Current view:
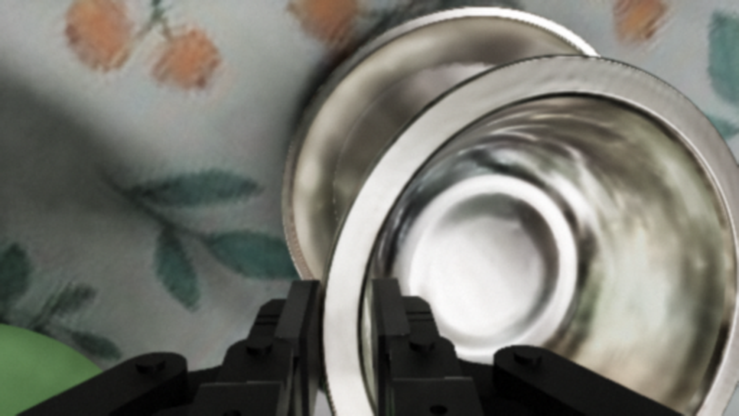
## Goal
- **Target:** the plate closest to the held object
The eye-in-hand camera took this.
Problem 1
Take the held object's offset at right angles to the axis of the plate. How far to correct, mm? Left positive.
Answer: -3.0 mm
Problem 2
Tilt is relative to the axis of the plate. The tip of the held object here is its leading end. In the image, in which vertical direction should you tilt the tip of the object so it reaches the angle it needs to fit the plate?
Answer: Up
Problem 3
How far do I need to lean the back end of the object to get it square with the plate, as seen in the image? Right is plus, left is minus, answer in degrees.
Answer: -8°
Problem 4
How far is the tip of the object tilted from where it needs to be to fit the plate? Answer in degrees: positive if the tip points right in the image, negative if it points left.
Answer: -8°
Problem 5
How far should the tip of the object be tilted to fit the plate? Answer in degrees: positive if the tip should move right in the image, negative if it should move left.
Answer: +8°
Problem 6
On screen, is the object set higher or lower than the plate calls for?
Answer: lower
